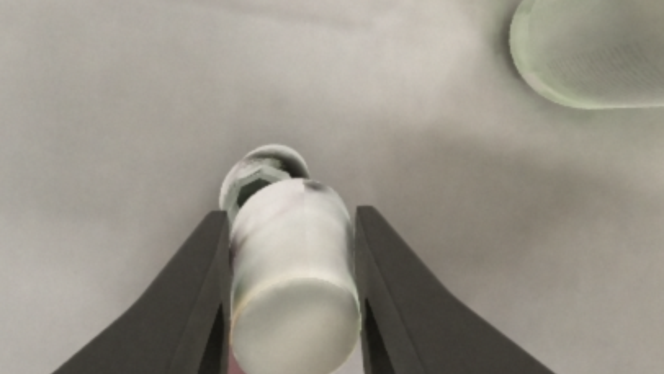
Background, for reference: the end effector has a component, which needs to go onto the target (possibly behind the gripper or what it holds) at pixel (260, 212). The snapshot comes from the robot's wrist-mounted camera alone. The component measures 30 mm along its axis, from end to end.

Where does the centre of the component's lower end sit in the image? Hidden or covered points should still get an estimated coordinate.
(290, 231)
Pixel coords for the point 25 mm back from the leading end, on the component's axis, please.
(294, 315)
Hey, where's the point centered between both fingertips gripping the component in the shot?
(292, 235)
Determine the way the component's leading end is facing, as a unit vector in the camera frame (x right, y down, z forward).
[-0.02, -0.19, 0.98]
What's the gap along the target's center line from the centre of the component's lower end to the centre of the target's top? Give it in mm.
Hard to tell when looking along the axis: probably 20 to 36 mm. A look from the side would settle it.
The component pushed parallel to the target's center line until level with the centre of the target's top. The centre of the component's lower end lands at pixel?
(290, 212)
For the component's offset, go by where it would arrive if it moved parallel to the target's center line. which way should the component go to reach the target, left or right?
left
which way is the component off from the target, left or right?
right
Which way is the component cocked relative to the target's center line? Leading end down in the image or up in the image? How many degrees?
Up, 18°
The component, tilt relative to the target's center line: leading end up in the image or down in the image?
Up
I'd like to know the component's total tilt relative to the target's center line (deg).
18°
